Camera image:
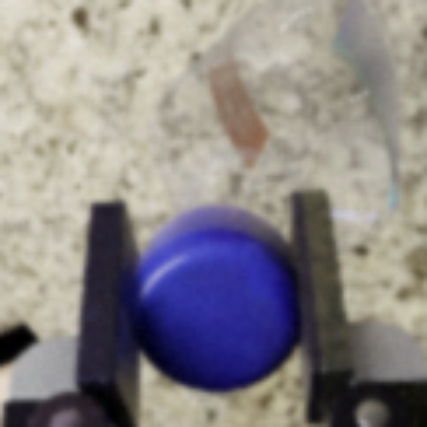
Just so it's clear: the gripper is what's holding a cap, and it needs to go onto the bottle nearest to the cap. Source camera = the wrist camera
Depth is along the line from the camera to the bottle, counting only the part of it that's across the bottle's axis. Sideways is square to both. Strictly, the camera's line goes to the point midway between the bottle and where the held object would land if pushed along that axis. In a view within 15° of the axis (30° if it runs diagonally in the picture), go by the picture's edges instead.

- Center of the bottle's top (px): (246, 221)
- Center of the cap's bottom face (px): (218, 281)
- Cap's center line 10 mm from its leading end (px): (217, 301)
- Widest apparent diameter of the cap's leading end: 160 px
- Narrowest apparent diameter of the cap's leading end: 148 px
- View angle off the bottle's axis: 31 degrees
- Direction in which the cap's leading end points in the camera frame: [0.00, -0.23, 0.97]
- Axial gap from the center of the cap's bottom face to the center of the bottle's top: 26 mm
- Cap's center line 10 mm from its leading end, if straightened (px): (205, 311)
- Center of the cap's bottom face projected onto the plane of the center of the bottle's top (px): (246, 219)
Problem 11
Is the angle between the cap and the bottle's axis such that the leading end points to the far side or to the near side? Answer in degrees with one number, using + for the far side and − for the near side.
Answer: 16
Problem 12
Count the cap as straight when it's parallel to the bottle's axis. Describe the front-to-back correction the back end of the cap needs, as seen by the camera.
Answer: Leaning away from the camera
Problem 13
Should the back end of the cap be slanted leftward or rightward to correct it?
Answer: It should be slanted leftward.
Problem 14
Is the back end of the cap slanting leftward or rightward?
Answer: It slants rightward.
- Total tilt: 18 degrees
